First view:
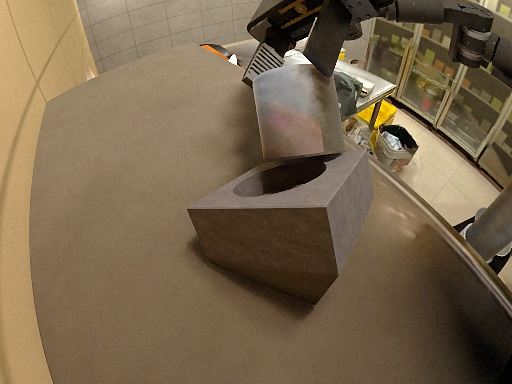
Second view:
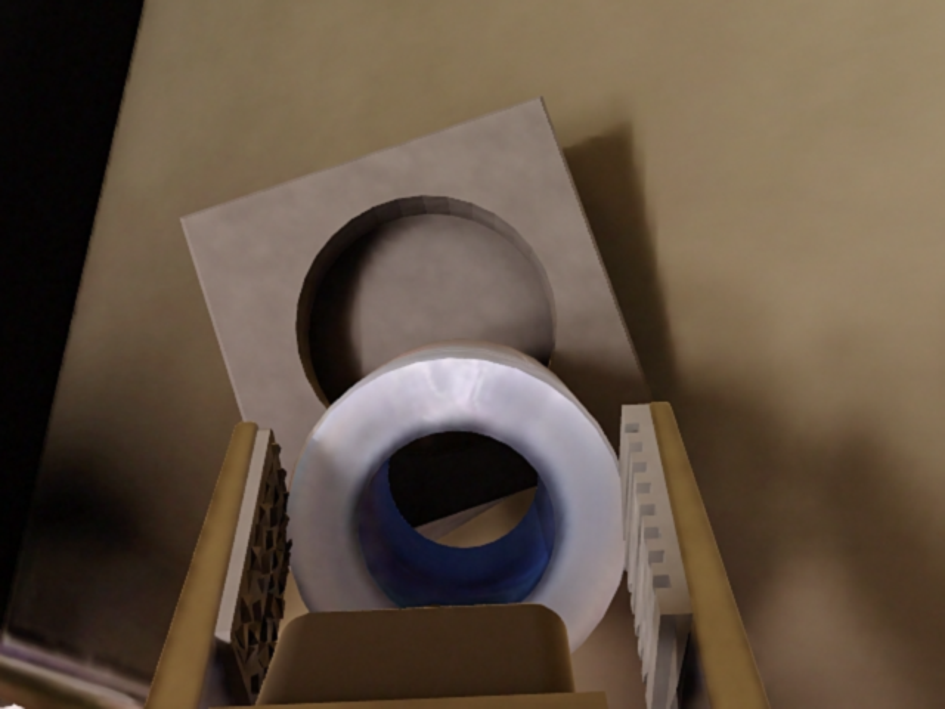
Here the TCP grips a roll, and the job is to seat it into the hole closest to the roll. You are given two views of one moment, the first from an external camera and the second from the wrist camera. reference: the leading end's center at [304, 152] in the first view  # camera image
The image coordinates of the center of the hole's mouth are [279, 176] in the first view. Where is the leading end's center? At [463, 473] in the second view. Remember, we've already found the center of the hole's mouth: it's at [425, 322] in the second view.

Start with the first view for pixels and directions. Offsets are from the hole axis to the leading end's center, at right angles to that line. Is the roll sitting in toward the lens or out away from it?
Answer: out

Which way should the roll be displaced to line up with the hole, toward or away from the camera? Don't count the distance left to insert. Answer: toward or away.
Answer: toward

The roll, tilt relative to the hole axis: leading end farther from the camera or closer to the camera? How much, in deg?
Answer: 7.2° closer

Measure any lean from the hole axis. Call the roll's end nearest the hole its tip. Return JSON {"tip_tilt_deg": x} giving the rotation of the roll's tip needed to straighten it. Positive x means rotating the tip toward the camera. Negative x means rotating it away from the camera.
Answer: {"tip_tilt_deg": -7.2}

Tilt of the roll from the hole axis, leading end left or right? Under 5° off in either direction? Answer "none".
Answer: Left

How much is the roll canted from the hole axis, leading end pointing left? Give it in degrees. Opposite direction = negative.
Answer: 7.1

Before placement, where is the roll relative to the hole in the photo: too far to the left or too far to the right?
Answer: It's too far to the right.

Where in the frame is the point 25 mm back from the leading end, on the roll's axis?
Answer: [298, 115]

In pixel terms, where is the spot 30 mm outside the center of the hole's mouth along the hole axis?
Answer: [264, 127]

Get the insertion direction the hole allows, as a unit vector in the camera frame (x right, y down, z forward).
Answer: [0.29, 0.92, 0.28]

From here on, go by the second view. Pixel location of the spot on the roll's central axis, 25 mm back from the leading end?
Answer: [460, 495]

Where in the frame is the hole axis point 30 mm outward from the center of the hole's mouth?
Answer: [415, 298]

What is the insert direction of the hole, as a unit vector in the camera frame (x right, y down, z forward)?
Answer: [0.02, 0.12, 0.99]

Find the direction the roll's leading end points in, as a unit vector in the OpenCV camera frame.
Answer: [0.01, -0.05, 1.00]

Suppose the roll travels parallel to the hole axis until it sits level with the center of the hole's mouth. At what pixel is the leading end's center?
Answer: [463, 473]

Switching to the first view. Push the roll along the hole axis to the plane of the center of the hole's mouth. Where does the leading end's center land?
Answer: [305, 159]

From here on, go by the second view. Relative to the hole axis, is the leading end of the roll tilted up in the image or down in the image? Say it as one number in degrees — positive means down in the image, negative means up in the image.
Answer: -10.1

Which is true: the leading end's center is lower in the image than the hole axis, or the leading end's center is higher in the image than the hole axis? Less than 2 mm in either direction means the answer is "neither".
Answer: Lower
